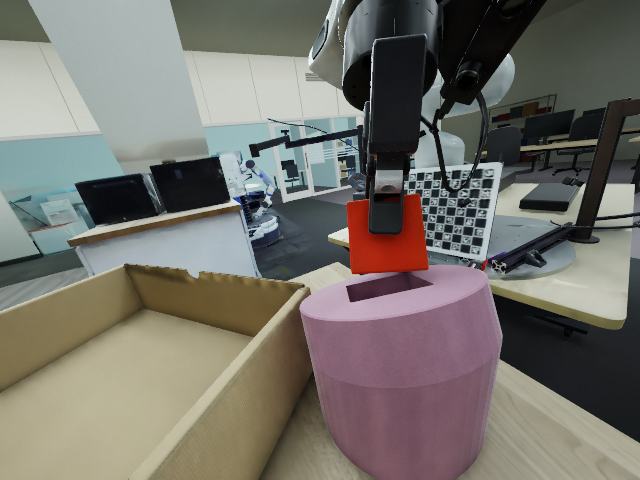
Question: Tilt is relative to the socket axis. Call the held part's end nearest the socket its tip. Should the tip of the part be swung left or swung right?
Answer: It should be swung right.
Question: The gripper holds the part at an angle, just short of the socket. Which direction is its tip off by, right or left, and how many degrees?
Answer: Left, 8 degrees
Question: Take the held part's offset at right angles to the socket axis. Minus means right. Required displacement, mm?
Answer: 4.7 mm
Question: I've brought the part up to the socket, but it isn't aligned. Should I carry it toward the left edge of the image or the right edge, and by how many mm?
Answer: The left edge, 4.7 mm
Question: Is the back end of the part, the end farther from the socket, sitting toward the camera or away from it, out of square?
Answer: Away from it
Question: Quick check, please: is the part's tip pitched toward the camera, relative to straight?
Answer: Yes
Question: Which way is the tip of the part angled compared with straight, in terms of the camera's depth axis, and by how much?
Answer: Toward the camera, 7°
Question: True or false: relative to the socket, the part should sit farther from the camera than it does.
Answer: False
